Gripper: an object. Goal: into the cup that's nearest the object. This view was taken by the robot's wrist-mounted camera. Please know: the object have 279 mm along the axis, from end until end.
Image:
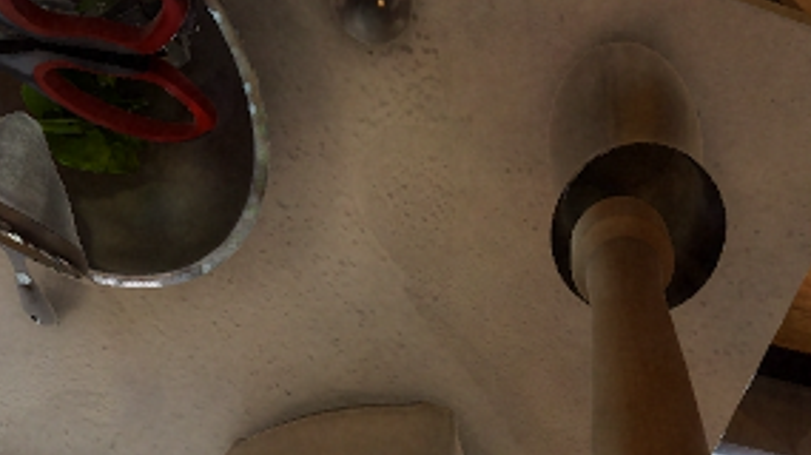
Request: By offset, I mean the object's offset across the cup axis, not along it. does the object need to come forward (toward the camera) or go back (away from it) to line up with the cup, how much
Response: back, 17.3 mm
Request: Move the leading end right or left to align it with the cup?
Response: Right
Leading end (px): (619, 244)
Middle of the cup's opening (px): (638, 236)
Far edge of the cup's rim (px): (649, 314)
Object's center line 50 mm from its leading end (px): (628, 308)
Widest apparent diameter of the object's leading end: 98 px
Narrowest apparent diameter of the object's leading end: 92 px
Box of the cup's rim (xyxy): [553, 144, 724, 313]
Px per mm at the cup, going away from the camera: 2.2
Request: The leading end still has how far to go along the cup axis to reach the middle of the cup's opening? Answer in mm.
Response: Can't tell exactly from this far: about 15 to 54 mm. A closer look would help.
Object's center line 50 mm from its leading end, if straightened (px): (627, 305)
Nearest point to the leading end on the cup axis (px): (645, 279)
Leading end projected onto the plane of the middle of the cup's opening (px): (614, 202)
